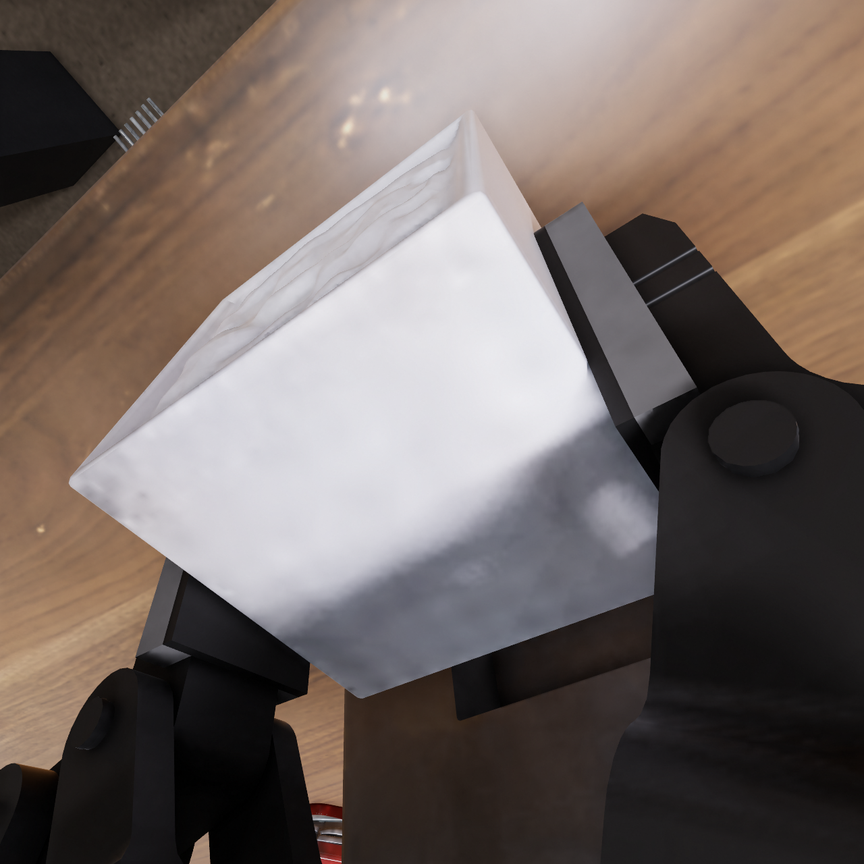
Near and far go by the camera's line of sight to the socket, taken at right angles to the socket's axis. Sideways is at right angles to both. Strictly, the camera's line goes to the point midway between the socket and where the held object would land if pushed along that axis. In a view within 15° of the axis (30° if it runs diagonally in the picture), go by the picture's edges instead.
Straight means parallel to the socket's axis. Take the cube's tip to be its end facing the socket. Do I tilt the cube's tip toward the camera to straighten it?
No.
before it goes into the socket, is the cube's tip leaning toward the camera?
yes
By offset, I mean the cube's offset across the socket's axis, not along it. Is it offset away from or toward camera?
Toward
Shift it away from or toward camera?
Away
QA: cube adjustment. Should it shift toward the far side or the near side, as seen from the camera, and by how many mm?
Far side, 10.3 mm
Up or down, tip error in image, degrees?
Down 7°
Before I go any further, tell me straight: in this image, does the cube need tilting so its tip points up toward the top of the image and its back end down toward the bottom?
Yes
